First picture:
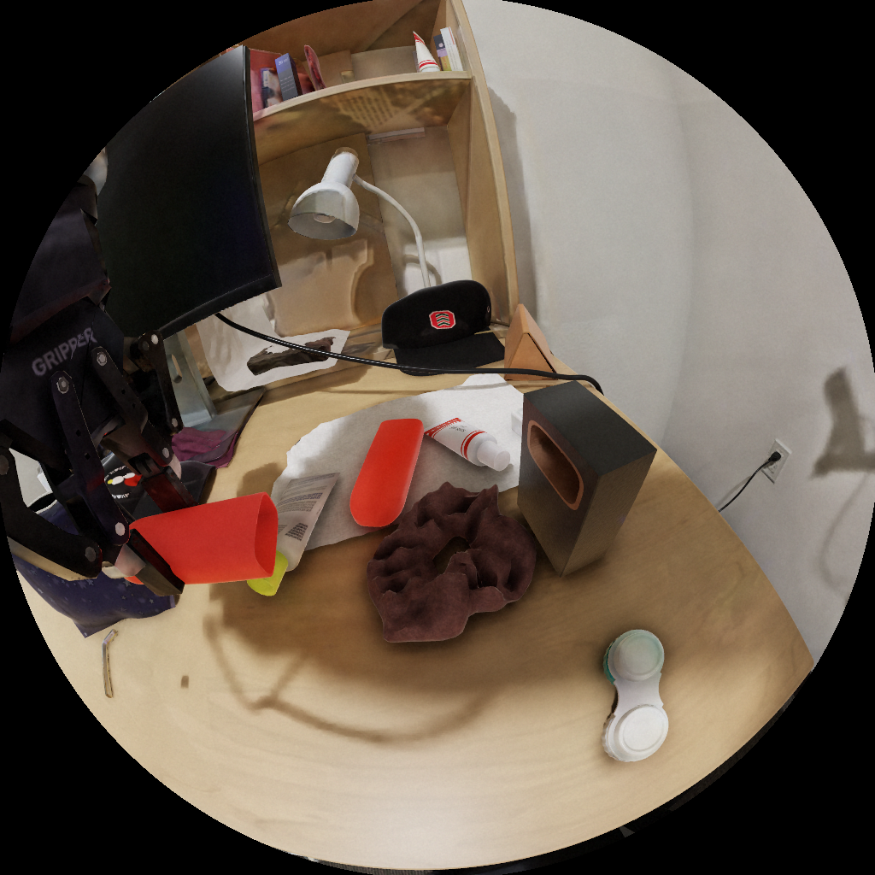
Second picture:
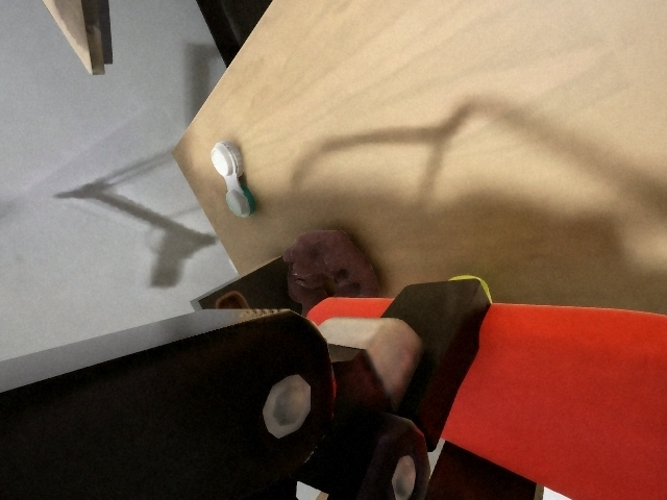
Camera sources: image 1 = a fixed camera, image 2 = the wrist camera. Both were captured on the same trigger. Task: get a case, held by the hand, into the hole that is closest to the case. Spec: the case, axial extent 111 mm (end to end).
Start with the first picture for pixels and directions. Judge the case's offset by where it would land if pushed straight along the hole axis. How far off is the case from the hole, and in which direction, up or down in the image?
5.6 mm up
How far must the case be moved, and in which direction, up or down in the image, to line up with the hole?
5.6 mm down
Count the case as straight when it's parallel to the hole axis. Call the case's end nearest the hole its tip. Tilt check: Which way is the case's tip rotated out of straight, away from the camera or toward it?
The tip is rotated 3° away from the camera.
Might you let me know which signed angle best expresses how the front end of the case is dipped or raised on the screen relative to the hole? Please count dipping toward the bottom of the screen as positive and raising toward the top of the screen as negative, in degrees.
+3°
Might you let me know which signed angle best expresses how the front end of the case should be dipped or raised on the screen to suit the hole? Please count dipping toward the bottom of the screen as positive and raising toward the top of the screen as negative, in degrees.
-3°
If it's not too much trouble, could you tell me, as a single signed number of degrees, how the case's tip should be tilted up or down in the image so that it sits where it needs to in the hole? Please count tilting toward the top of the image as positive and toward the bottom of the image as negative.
+3°
